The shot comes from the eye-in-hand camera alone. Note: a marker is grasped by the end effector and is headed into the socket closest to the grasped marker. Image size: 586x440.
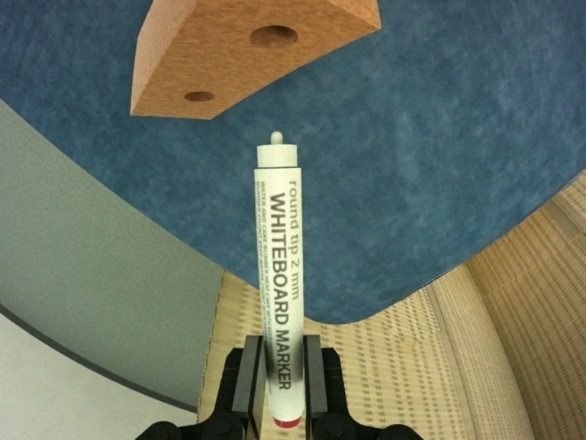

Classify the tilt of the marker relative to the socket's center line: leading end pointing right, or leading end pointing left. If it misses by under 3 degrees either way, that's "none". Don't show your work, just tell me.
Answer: none

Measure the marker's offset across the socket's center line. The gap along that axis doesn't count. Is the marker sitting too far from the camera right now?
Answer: Yes

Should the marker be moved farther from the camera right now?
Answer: No

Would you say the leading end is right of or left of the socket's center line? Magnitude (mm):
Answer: right, 0.2 mm

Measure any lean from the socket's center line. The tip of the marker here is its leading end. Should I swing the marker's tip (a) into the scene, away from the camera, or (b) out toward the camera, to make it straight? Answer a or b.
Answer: a

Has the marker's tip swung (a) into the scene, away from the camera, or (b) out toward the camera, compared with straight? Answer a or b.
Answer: b
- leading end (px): [276, 131]
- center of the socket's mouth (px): [273, 37]
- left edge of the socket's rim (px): [249, 38]
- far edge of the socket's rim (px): [273, 48]
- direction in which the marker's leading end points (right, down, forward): [-0.02, -0.98, -0.18]
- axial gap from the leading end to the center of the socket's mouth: 33.7 mm
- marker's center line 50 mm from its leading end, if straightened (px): [282, 275]
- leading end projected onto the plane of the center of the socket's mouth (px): [274, 45]
